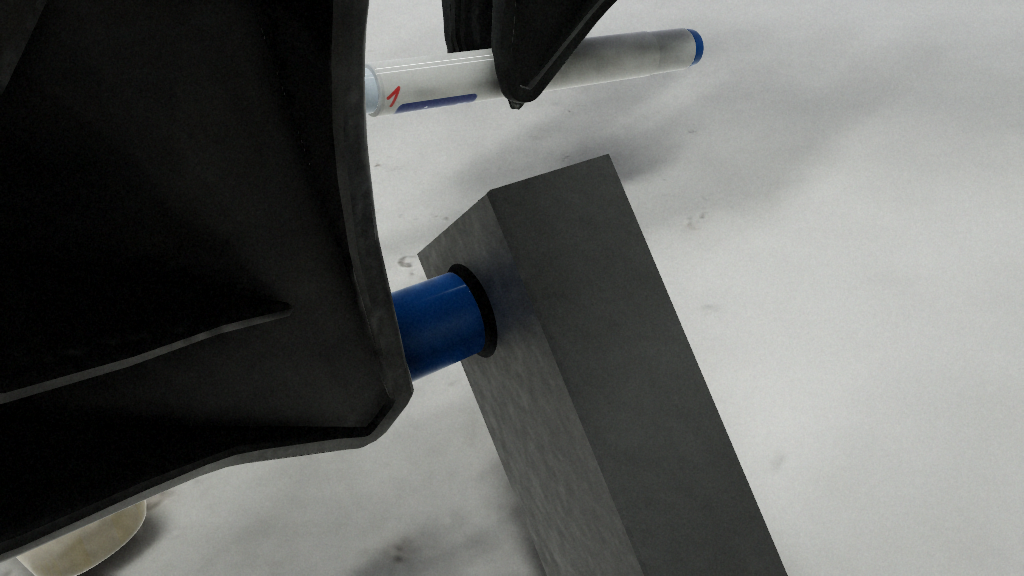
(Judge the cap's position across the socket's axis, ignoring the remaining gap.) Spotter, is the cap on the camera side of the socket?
Yes
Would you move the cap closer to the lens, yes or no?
No
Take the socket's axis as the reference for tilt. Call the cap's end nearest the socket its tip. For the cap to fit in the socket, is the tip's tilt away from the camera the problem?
No
